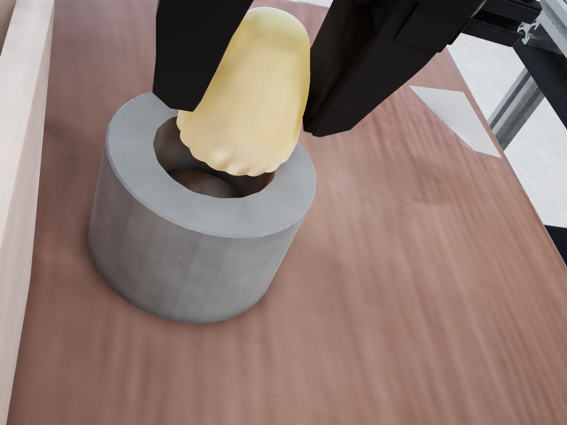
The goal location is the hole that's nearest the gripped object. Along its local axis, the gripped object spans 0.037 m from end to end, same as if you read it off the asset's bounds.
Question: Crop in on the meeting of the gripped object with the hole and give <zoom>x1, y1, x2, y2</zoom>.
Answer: <zoom>50, 0, 390, 340</zoom>
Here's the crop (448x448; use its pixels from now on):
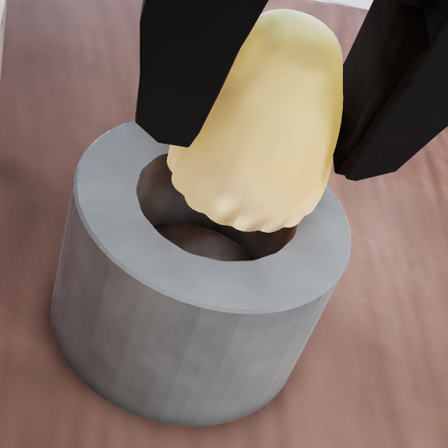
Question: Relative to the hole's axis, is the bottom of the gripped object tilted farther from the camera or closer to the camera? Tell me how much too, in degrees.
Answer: farther, 4 degrees
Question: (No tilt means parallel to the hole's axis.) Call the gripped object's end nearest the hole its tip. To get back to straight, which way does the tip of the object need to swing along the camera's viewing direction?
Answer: Toward the camera
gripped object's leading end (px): (242, 178)
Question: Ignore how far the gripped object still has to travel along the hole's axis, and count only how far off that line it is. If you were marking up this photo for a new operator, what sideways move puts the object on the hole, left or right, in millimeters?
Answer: Left, 3 mm
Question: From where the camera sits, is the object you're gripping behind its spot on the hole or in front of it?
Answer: Behind
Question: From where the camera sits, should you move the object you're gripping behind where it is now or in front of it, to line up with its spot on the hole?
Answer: In front
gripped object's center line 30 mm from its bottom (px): (292, 60)
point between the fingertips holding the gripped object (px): (263, 124)
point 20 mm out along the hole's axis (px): (247, 123)
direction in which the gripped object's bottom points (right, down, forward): [-0.35, 0.61, 0.72]
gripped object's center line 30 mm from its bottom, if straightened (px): (288, 52)
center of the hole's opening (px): (219, 203)
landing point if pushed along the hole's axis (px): (237, 193)
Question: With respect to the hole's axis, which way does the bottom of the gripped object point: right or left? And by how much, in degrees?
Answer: left, 2 degrees
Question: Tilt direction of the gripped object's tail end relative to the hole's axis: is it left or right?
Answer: right
